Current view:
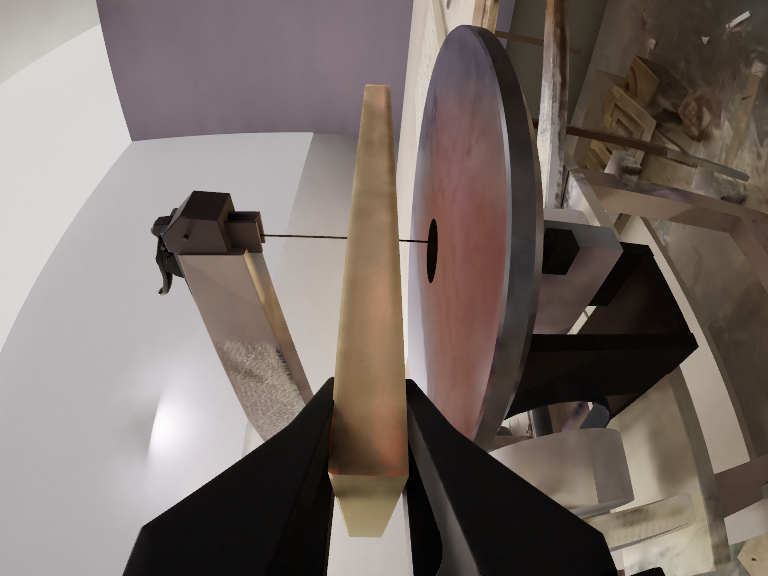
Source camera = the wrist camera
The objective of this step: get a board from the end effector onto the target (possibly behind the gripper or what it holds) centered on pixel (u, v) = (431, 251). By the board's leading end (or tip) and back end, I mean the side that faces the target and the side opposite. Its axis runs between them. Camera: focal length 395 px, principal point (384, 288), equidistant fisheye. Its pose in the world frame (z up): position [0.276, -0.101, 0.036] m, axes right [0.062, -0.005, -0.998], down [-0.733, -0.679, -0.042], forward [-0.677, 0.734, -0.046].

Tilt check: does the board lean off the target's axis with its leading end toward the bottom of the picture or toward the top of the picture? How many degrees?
0.6 degrees up

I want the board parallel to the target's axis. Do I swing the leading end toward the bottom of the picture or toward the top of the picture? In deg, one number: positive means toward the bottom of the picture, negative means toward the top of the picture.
0.6

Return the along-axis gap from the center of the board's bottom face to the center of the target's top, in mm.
24

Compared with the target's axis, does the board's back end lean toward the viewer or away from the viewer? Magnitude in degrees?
0.4 degrees away

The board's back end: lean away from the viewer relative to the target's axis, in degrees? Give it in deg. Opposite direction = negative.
0.4

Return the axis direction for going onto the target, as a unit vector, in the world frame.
[0.00, 0.00, -1.00]

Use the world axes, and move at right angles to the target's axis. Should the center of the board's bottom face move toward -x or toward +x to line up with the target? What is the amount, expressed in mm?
12 mm +x

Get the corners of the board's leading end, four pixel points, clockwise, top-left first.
(390, 85), (408, 472), (381, 542), (381, 233)

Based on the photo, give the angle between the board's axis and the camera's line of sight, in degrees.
87.4

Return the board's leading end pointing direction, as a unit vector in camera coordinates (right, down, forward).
[1.00, 0.03, 0.04]

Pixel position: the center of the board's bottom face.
(386, 280)

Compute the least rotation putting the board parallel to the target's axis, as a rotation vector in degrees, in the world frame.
[0, 1, 0]

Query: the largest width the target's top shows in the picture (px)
456

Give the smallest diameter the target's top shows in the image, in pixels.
97

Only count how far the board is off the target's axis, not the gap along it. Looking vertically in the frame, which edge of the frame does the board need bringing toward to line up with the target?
The top edge

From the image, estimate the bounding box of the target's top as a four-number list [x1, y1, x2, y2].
[407, 23, 507, 478]

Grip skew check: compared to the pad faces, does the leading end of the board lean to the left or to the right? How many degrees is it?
89.9 degrees right

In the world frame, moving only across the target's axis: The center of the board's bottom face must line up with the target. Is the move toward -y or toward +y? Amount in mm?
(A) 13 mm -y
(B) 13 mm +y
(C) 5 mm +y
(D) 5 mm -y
B

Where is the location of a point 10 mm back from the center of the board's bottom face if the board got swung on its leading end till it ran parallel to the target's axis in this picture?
(368, 279)

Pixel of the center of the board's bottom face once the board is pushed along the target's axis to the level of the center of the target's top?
(431, 282)

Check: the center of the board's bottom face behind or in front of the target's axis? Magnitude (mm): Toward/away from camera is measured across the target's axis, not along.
Unclear from this view: somewhere between 12 mm in front and 3 mm behind. I'd look again from closer, or from another side.
